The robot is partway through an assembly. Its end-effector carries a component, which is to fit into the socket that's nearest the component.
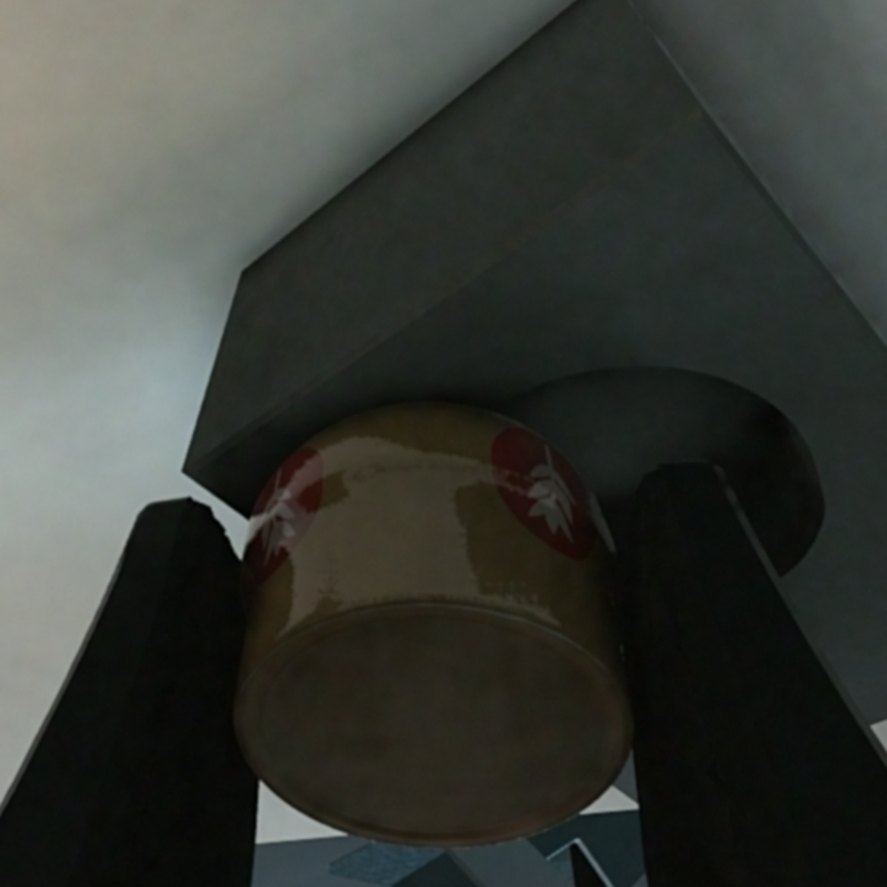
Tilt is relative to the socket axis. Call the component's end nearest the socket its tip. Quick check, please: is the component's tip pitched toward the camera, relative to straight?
No
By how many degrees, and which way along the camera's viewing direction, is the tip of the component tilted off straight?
4° away from the camera
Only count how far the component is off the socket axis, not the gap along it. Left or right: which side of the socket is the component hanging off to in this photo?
left
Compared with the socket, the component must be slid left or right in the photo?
Right
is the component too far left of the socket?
yes
